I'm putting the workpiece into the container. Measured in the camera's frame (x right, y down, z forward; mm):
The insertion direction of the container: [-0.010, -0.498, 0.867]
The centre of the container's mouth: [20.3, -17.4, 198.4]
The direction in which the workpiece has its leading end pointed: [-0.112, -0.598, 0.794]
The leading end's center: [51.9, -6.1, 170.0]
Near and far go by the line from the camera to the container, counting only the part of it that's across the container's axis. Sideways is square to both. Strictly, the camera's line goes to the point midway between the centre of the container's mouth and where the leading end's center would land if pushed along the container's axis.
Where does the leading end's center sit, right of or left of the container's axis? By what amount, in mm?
30.2 mm right
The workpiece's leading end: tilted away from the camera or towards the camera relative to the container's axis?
towards
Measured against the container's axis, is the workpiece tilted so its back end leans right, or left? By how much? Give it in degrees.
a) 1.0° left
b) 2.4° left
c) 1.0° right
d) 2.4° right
d
